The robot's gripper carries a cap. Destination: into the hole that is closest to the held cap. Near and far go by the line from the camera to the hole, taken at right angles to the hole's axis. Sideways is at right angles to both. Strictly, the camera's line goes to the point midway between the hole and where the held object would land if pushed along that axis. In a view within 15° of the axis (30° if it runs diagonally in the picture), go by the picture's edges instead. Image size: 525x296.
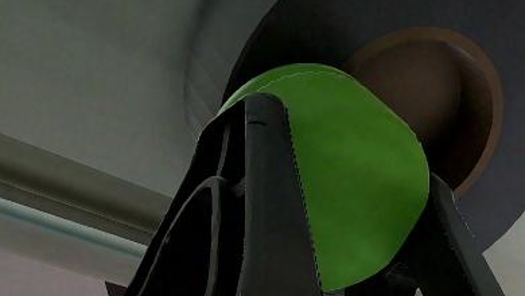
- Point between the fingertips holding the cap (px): (329, 155)
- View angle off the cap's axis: 31.3°
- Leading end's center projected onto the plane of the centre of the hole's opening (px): (290, 147)
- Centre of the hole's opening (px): (410, 131)
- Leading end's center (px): (295, 152)
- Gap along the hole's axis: 2 mm
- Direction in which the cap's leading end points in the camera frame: [-0.40, -0.41, 0.82]

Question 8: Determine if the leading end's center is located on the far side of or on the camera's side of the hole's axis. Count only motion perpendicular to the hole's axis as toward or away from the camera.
Camera's side

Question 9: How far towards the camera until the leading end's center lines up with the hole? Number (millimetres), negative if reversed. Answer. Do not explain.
-14
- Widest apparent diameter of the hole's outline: 192 px
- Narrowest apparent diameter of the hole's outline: 156 px
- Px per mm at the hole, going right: 6.0

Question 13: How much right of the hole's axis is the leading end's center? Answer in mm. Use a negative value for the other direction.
-16
